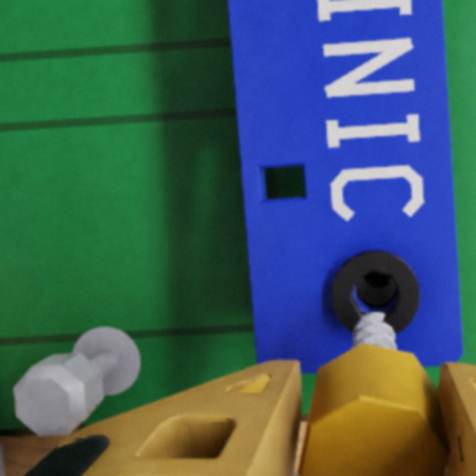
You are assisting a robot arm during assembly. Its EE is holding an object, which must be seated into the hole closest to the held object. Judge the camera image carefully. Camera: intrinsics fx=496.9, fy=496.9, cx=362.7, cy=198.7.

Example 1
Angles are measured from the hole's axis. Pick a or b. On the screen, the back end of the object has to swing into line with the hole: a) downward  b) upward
b
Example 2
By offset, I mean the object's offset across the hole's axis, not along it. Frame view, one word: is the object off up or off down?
down
